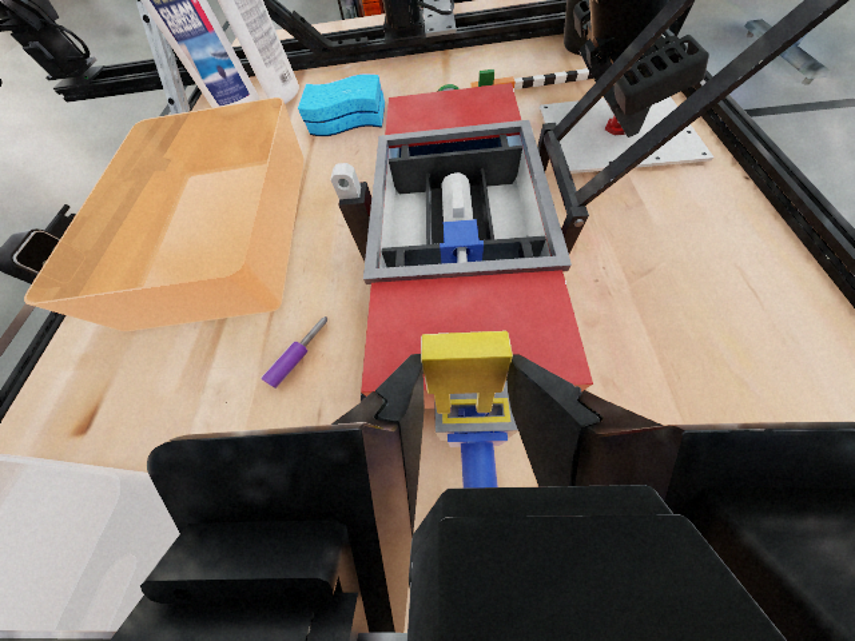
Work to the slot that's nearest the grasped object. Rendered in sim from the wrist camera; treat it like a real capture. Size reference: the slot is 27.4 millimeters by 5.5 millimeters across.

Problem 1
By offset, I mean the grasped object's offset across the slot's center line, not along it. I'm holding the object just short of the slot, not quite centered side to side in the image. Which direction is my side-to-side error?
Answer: Leftward.

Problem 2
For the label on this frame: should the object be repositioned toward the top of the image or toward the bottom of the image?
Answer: Top

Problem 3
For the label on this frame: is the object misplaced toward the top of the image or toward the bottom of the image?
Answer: Bottom

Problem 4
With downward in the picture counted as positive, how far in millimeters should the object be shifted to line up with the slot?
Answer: -1.3 mm

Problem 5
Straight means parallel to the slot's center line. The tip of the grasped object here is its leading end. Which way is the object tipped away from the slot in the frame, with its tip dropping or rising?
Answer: dropping

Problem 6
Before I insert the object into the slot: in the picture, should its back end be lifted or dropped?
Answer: Dropped

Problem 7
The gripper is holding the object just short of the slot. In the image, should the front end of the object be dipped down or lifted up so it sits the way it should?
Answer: up
